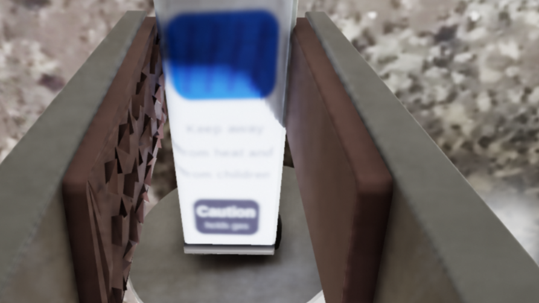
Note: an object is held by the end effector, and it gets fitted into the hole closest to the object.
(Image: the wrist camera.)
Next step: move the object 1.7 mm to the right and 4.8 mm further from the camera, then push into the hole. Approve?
Not yet. Swing the object's tail end 12° to the left and 3° further from the camera, pivoting on its leading end. Roll it 6° clockwise, as seen from its tail end. Then make that move, and push it straight in.
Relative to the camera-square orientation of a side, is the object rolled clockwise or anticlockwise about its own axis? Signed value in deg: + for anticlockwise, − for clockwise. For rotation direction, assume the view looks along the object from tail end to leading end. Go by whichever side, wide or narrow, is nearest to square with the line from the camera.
-1
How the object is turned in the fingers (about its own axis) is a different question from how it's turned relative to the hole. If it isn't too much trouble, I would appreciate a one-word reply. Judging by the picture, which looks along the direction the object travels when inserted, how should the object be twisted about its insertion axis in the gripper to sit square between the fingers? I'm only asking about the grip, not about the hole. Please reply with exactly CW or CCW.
CCW
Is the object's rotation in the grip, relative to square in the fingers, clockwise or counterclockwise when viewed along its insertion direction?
Clockwise
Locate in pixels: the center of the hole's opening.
(236, 233)
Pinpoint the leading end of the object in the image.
(229, 238)
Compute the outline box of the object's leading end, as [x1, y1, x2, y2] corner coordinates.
[183, 220, 274, 256]
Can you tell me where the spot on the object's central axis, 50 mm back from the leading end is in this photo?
(232, 30)
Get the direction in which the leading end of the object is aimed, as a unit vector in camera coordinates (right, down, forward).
[-0.03, 0.79, 0.62]
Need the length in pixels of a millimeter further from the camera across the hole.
3.0
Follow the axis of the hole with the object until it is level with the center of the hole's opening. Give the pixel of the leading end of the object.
(233, 250)
